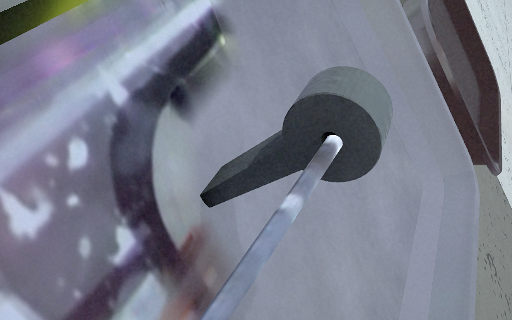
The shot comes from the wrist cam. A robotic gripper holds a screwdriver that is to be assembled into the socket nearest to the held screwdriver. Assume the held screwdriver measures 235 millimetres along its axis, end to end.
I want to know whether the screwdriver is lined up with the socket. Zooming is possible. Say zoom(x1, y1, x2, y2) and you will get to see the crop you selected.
zoom(250, 50, 400, 200)
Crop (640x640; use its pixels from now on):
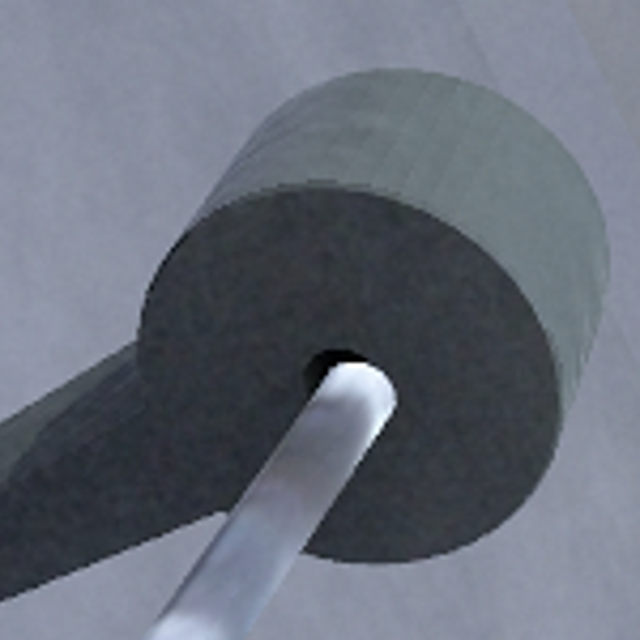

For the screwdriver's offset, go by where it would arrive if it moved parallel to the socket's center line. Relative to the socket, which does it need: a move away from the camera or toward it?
away

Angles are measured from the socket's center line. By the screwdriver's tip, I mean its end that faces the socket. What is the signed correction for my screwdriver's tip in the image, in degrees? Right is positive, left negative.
-5°

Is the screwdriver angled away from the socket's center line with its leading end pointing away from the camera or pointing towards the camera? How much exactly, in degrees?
towards, 3°

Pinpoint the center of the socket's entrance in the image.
(342, 384)

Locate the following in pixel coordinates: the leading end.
(363, 389)

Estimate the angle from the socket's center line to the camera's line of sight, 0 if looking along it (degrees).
32°

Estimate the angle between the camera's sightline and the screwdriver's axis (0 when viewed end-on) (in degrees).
35°

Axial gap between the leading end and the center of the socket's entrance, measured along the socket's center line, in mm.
15 mm

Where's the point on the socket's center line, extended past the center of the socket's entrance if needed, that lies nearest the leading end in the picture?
(295, 476)

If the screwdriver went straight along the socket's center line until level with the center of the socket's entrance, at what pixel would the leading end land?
(407, 300)

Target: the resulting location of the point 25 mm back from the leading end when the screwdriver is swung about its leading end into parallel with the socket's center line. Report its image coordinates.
(273, 571)
